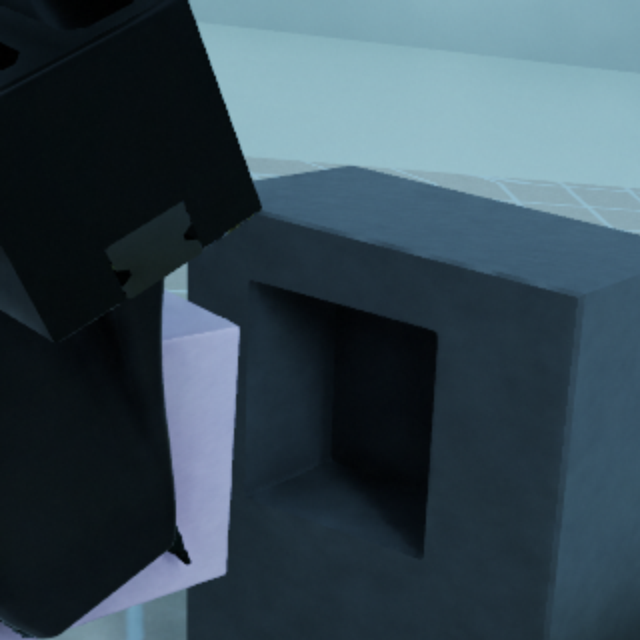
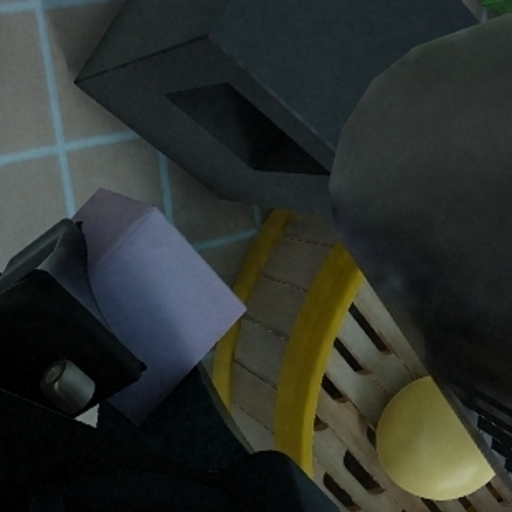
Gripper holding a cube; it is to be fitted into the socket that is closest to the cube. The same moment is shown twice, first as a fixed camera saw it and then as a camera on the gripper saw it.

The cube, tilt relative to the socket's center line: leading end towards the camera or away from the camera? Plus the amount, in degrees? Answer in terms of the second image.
Away, 5°
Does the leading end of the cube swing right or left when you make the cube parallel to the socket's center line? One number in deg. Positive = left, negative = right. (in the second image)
9
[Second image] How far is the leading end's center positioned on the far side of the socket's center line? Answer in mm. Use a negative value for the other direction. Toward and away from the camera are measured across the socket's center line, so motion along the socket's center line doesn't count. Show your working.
The second image: leading end at [170, 242], socket at [242, 132]
The first image: leading end at [155, 409], socket at [336, 420]
Let g be the gap along the axis, d the offset away from the second image's camera, and s the offset to the right in the second image
s ≈ 0.2 mm
In the second image it looks 31.3 mm out along the axis: 0.96 g + 0.29 d = 31.3
In the first image it looks -11.0 mm across the axis (down is positive): 0.99 d + 0.16 s = -11.0
Solving: g = 36.0 mm, d = -11.1 mm
Answer: -11.1
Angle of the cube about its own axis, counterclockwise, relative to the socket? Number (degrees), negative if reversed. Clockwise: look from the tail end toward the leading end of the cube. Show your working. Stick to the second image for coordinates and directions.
Across its leading end, its midline runs from [125, 193] to [211, 288]
Matched to the socket, that would run from [124, 192] to [214, 289]
So it's rolled about 4° clockwise
Answer: -4
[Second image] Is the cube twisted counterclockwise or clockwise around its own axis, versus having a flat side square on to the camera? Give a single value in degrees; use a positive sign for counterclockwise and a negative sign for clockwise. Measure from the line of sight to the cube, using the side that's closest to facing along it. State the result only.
-26
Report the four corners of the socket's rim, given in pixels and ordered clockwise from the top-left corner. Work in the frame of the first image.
[248, 278], [438, 331], [423, 560], [244, 500]
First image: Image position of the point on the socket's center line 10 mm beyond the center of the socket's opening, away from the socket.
[296, 436]
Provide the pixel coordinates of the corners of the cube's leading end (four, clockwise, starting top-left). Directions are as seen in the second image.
[99, 185], [159, 202], [251, 307], [179, 272]
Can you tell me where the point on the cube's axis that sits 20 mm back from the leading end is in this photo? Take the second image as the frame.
[117, 301]
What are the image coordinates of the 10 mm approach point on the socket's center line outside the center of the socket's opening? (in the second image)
[221, 164]
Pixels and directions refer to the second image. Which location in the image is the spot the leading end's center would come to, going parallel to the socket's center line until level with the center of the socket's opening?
[250, 121]
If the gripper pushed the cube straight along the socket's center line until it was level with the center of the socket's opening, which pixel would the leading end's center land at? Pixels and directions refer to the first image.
[317, 355]
